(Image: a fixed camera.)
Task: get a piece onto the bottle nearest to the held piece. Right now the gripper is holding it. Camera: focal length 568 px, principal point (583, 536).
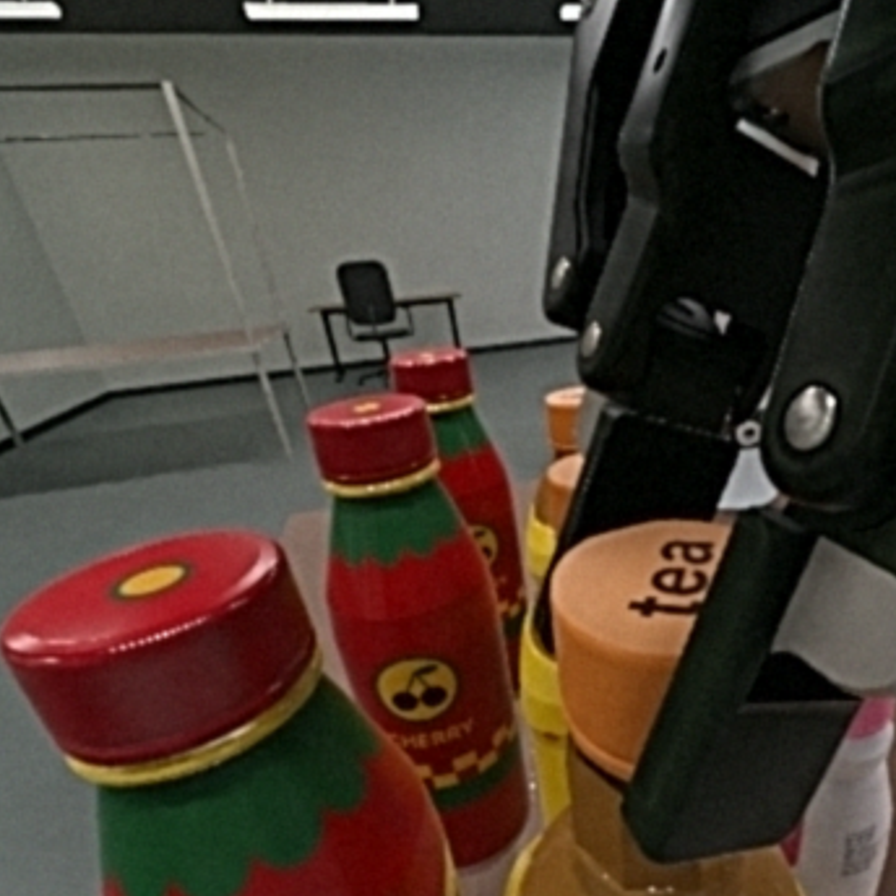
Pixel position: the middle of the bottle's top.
(653, 730)

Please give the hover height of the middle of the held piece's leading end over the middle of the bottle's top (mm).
2.5 mm

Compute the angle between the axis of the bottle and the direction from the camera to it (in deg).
43.9°

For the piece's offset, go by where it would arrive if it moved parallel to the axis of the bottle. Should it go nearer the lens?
Yes

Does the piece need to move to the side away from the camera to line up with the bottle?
No

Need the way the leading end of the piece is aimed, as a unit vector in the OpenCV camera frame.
[0.08, 0.88, 0.47]

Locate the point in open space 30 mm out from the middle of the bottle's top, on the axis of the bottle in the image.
(649, 538)

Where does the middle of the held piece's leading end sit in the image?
(672, 699)

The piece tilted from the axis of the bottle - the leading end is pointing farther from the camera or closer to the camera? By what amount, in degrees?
farther, 1.0°

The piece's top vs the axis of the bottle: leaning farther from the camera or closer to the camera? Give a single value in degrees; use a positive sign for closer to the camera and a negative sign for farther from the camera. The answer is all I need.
+1.0

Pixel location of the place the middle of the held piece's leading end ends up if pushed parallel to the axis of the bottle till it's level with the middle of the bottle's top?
(672, 712)
